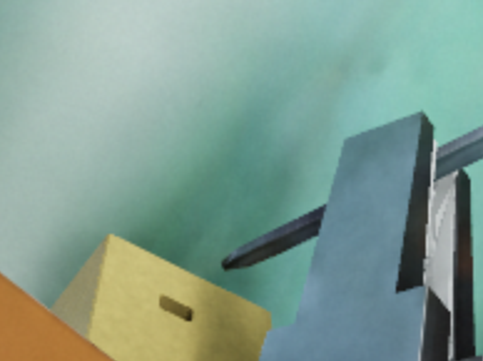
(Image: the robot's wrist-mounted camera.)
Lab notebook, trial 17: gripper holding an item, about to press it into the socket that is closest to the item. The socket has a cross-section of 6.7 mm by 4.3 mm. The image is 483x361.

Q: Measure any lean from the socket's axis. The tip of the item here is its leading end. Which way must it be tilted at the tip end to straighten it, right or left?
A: right

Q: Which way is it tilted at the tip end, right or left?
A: left

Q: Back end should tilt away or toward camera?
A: away

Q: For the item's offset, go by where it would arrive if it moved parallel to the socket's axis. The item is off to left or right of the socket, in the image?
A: Right

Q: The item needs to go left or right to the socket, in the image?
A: Left

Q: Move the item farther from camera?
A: No

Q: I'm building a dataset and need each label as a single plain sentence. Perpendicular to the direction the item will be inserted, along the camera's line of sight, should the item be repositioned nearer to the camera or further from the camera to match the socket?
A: It should be repositioned nearer to the camera.

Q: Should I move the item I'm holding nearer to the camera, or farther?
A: I should move it nearer.
